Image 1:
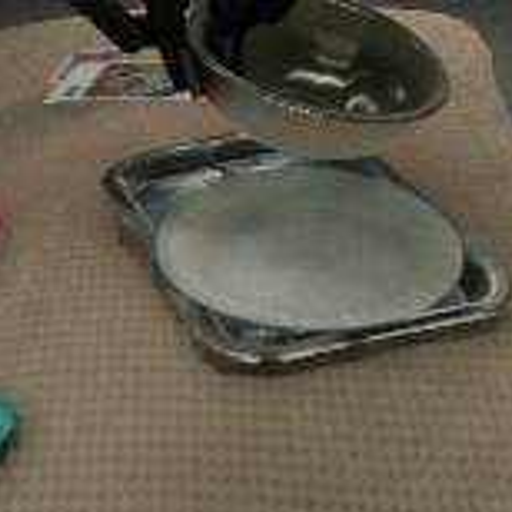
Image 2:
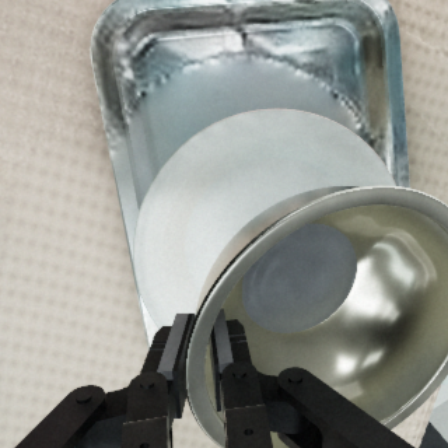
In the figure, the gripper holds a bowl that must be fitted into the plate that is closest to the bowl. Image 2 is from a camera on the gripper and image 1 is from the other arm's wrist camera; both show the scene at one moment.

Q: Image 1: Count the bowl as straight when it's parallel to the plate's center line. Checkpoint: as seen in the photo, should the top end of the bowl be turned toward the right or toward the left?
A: left
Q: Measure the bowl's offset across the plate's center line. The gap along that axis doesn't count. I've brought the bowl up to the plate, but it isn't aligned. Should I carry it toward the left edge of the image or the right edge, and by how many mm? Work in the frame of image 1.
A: The right edge, 8.4 mm
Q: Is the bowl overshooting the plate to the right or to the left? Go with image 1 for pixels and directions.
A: left
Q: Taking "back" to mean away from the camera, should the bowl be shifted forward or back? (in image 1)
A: forward
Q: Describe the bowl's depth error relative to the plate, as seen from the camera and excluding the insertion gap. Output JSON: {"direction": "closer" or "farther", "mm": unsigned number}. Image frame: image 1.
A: {"direction": "farther", "mm": 4.1}
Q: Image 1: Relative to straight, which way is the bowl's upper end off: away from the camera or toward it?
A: Its upper end is off toward the camera.
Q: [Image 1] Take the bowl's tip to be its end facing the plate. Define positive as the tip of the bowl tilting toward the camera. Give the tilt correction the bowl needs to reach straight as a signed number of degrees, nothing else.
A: 10
